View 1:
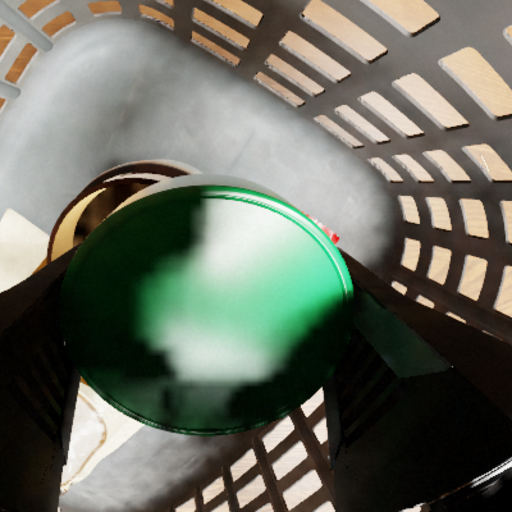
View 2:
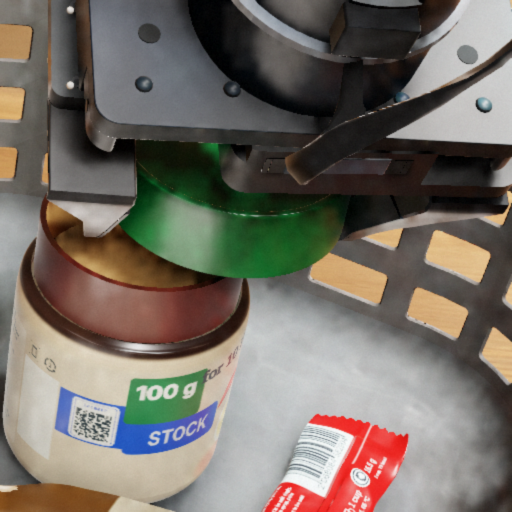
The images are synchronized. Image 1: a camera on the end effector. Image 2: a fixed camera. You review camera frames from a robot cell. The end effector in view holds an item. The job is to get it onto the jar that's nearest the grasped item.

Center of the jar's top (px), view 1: [137, 276]
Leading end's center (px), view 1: [206, 297]
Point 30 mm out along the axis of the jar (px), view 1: [115, 322]
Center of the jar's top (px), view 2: [146, 223]
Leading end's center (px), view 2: [224, 199]
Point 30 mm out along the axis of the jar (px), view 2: [162, 134]
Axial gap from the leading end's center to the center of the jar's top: 10.4 mm
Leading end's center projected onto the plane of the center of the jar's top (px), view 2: [218, 229]
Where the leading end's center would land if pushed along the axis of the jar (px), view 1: [205, 283]
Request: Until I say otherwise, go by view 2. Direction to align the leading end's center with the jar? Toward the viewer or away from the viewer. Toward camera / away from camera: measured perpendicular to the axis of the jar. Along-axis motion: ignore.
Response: Toward
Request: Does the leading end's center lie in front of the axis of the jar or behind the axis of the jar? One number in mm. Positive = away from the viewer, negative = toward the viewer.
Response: 3.8
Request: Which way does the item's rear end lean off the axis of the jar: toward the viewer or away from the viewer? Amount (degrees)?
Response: Toward, 1°
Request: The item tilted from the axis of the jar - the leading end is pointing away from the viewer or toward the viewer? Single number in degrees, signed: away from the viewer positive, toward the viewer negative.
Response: 1
